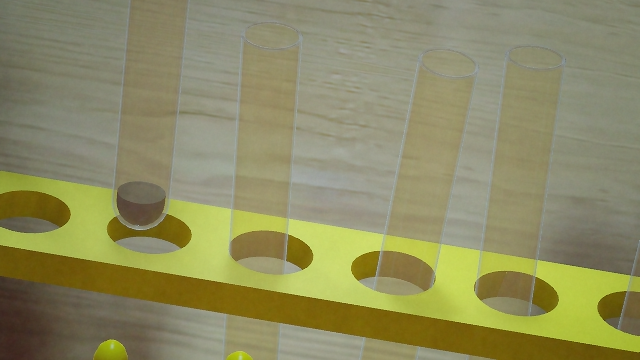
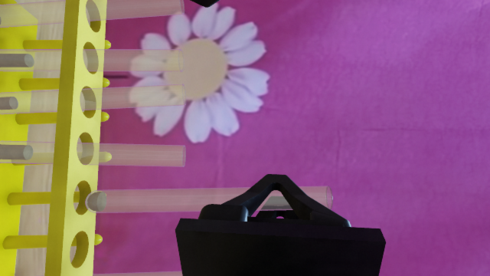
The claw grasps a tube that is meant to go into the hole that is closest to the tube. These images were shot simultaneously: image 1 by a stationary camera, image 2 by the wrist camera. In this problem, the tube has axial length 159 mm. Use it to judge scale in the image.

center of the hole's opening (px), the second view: (82,197)
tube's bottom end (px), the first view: (138,226)
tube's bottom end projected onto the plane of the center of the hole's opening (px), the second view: (83,201)
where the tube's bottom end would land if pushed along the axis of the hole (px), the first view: (137,233)
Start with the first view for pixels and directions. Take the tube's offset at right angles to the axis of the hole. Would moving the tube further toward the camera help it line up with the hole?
No
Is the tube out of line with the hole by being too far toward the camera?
Yes
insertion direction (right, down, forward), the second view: [-1.00, 0.03, -0.02]
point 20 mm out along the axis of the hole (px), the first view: (156,165)
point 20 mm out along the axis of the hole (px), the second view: (113,196)
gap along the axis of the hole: 2.0 mm
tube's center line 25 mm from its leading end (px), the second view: (124,201)
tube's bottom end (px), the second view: (86,201)
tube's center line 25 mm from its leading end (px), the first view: (146,140)
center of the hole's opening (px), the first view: (149,231)
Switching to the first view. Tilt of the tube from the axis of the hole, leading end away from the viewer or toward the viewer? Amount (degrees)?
2° toward
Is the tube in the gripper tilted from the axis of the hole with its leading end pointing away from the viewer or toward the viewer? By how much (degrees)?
2° toward
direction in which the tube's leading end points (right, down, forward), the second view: [-1.00, 0.02, 0.02]
